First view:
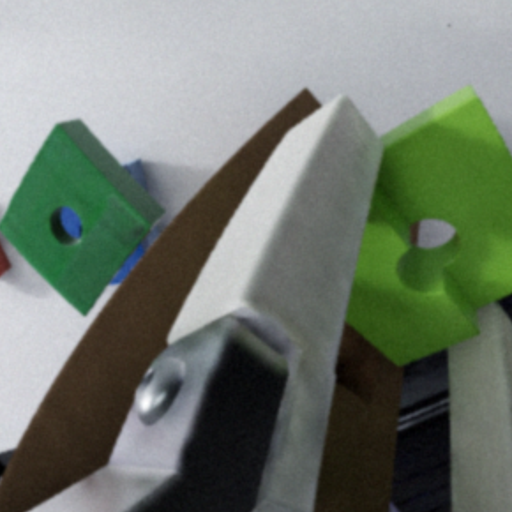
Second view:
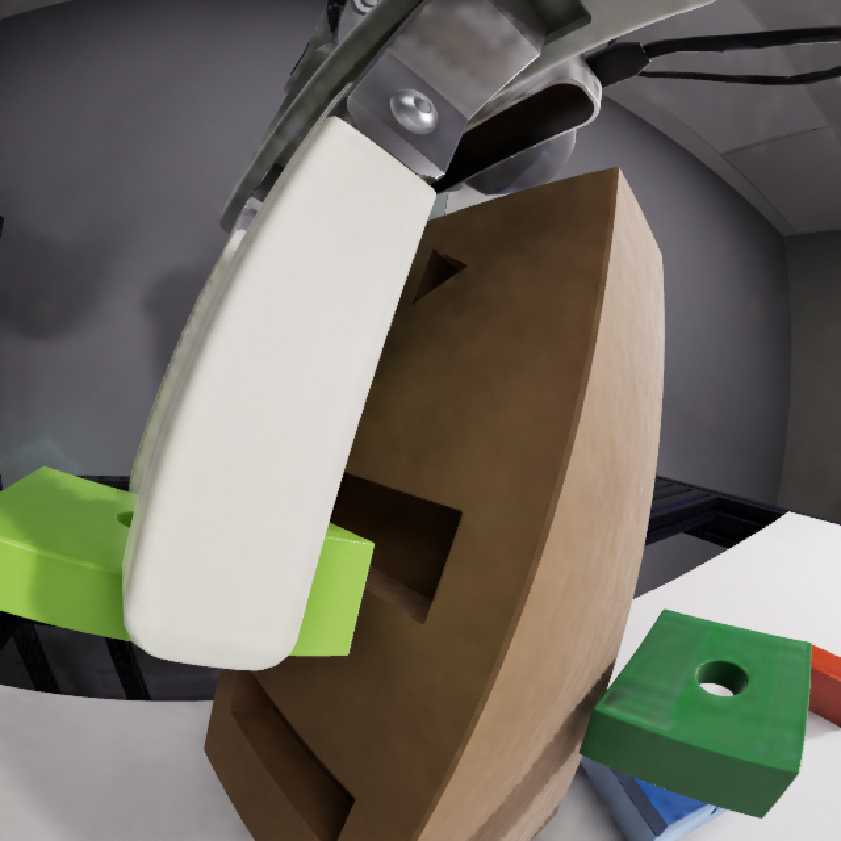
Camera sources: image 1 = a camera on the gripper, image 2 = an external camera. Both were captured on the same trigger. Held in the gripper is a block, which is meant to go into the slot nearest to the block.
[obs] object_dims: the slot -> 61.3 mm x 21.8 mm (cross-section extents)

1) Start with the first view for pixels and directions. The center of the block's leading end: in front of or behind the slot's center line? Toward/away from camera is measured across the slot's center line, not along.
Behind
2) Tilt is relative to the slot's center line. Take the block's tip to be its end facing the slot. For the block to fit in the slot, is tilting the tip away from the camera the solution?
Yes
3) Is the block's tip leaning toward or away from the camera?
It's leaning toward the camera.
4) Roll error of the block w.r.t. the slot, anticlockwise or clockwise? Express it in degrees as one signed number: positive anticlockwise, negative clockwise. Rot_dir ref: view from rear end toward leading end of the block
3.1
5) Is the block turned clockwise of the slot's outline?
No.
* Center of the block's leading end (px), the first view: x=342, y=289
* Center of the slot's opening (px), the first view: x=306, y=323
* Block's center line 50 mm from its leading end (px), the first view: x=496, y=211
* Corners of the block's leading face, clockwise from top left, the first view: x=282, y=199, x=399, y=321, x=398, y=367, x=262, y=242
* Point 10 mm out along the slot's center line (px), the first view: x=330, y=311
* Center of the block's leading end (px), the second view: x=292, y=551
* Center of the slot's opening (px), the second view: x=348, y=523
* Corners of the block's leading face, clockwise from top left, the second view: x=262, y=487, x=377, y=543, x=350, y=656, x=247, y=555
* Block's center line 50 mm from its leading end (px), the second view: x=59, y=498
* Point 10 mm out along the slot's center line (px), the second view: x=311, y=513
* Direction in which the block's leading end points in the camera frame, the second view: [0.74, 0.29, 0.60]
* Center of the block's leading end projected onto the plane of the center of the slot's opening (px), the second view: x=332, y=559
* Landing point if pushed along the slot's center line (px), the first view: x=317, y=303
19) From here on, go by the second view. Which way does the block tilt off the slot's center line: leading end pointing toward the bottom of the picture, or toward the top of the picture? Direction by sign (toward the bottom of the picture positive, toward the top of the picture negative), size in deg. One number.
-3.0
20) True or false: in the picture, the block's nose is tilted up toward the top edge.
True
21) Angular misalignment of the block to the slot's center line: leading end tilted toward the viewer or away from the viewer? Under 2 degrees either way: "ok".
Toward
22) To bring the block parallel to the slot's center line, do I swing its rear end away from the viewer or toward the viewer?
Toward
